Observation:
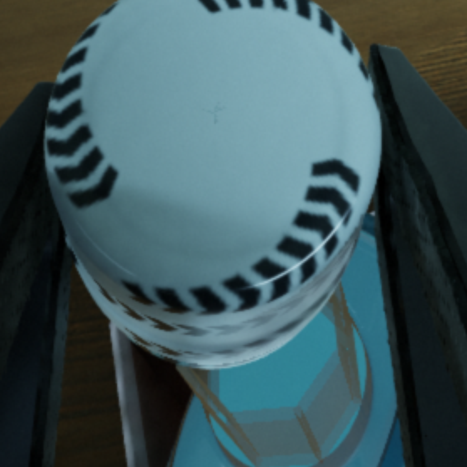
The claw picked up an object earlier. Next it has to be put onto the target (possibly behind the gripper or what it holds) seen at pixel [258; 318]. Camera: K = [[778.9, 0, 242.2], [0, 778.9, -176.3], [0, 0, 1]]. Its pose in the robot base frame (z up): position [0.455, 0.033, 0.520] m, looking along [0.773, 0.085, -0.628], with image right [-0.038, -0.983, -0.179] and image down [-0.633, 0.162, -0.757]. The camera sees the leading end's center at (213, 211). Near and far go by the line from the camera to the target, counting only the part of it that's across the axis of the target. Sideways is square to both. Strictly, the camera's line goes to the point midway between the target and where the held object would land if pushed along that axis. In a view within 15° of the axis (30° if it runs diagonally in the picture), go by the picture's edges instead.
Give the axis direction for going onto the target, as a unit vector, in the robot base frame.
[0.00, 0.00, -1.00]
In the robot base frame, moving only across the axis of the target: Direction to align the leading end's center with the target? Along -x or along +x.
-x
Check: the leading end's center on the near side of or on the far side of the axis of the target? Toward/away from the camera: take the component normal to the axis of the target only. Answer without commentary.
Far side
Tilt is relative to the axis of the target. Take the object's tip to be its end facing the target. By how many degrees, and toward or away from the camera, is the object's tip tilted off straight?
14.3 degrees, away from the camera.
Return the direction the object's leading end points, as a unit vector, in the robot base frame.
[0.18, 0.20, -0.96]
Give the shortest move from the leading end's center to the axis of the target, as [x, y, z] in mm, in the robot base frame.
[-2.1, -0.5, 0.0]
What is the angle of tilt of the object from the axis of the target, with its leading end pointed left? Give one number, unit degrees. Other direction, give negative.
+6.3
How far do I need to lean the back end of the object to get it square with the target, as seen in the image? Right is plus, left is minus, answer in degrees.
-6.3°
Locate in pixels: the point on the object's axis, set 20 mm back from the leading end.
(213, 159)
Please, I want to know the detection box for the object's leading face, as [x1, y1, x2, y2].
[81, 83, 342, 370]
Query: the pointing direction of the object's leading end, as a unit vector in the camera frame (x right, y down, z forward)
[-0.03, 0.65, 0.76]
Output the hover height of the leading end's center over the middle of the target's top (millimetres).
30.7
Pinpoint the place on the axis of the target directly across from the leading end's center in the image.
(217, 228)
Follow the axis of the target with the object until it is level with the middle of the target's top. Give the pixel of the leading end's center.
(255, 303)
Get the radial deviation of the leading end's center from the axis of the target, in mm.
2.2
